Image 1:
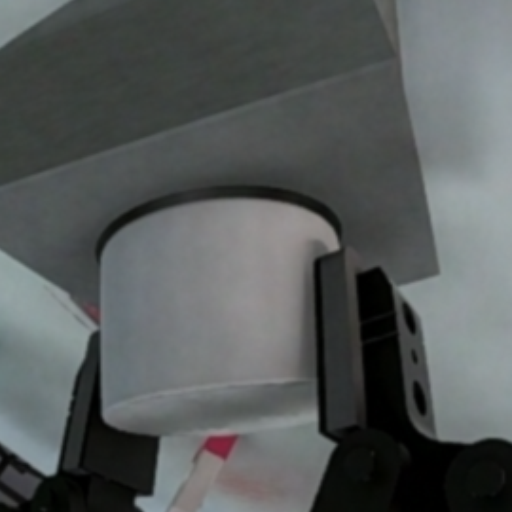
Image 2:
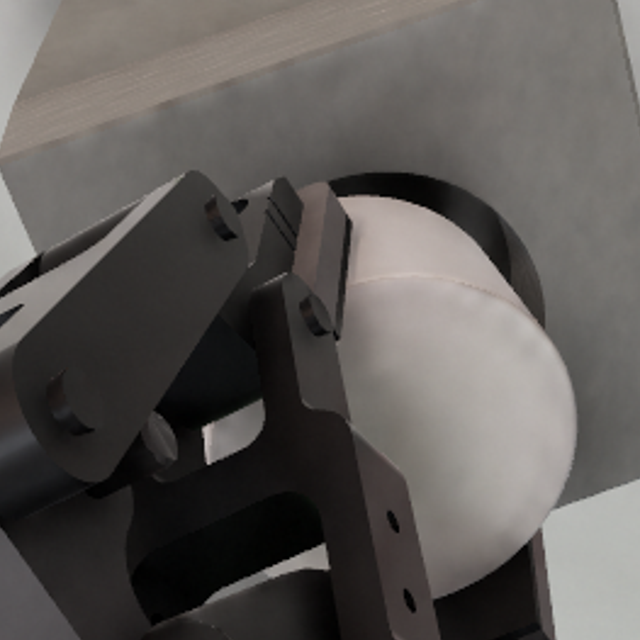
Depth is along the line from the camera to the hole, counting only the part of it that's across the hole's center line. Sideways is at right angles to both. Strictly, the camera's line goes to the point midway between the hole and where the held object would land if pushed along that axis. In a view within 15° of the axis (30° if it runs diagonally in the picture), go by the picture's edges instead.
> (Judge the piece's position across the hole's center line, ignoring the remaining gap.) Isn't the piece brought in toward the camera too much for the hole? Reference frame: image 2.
Yes

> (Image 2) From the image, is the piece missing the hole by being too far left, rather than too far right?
Yes

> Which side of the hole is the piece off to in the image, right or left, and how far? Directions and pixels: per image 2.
Left, 4.4 mm

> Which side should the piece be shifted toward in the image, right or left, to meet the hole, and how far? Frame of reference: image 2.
Right, 4.4 mm
